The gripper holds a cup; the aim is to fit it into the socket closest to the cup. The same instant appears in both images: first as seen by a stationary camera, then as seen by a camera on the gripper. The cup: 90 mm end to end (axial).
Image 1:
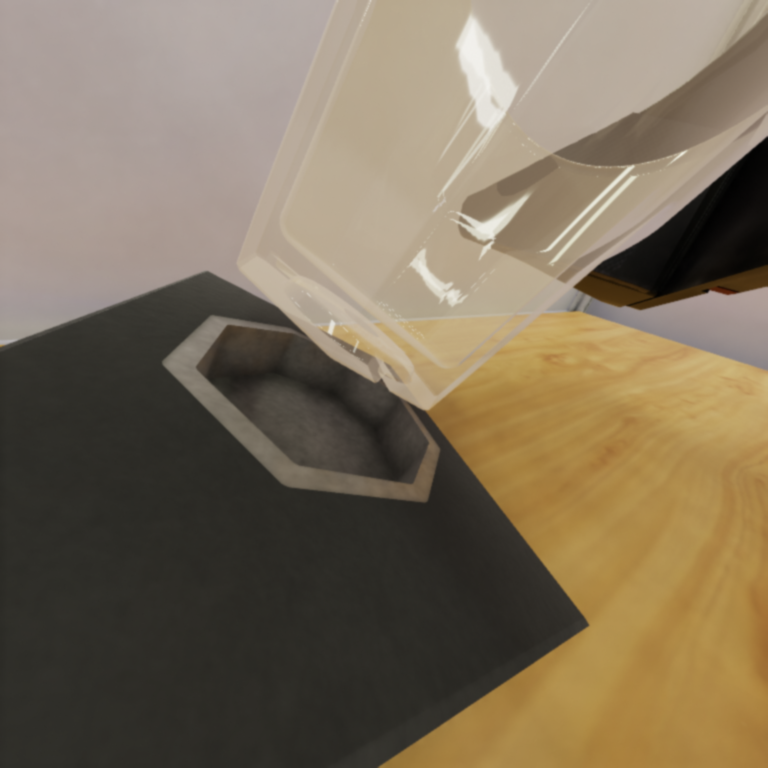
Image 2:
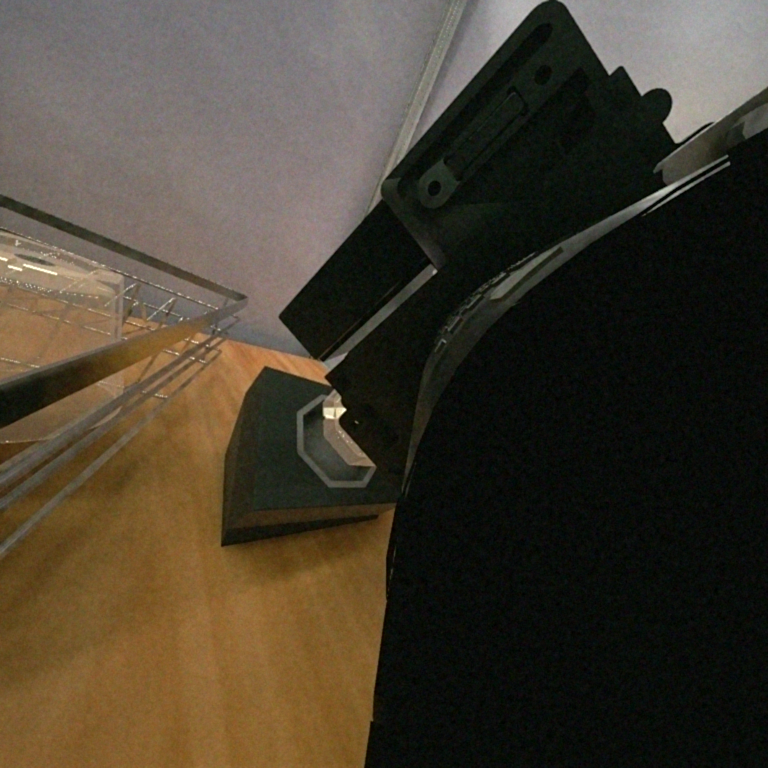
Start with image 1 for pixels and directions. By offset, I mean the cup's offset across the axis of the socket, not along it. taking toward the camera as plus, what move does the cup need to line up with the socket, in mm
+2.4 mm

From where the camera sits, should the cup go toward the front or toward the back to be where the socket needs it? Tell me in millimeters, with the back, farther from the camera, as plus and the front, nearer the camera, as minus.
-2.4 mm

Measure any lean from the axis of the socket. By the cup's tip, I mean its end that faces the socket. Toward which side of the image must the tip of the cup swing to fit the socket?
Right

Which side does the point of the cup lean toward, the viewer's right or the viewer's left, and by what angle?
The viewer's left, 6°

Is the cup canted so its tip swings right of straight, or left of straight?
Left

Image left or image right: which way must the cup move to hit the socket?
Image right

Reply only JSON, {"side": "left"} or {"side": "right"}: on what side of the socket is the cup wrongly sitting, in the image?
{"side": "left"}
